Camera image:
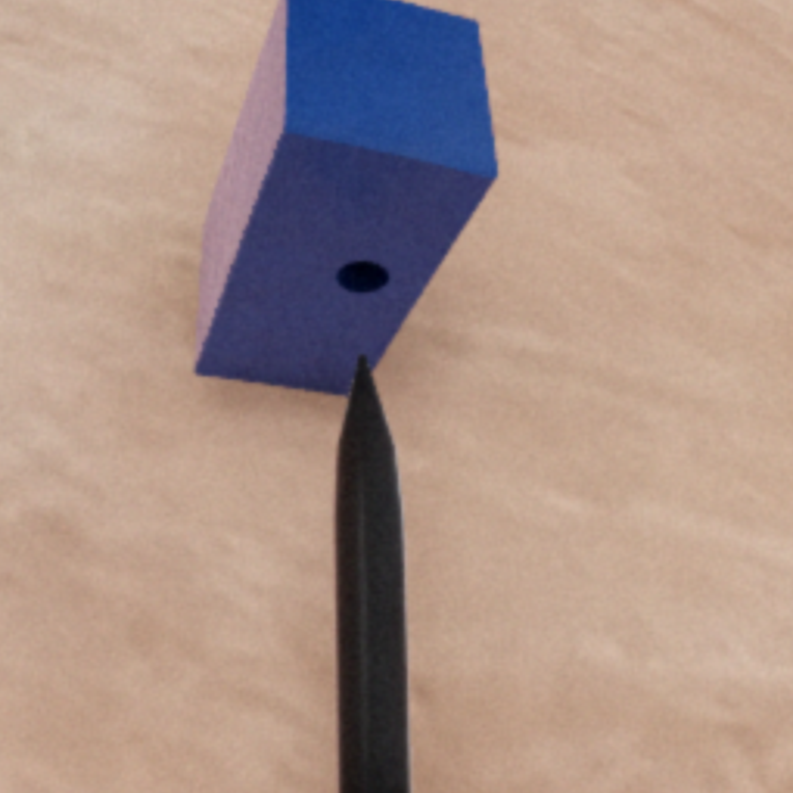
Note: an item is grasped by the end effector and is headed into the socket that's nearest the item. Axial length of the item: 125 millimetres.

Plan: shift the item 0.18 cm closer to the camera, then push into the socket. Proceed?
Not yet. That move goes the wrong way. Swing the item's rear end 7 degrees closer to the camera, pivoting on its leading end. Move the item 0.18 cm farther from the camera. Then slide it straight in.
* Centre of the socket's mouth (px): (362, 277)
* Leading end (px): (362, 355)
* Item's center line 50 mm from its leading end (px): (372, 722)
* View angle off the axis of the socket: 51 degrees
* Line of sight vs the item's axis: 62 degrees
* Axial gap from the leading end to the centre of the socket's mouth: 1.52 cm
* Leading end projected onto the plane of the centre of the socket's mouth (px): (360, 269)
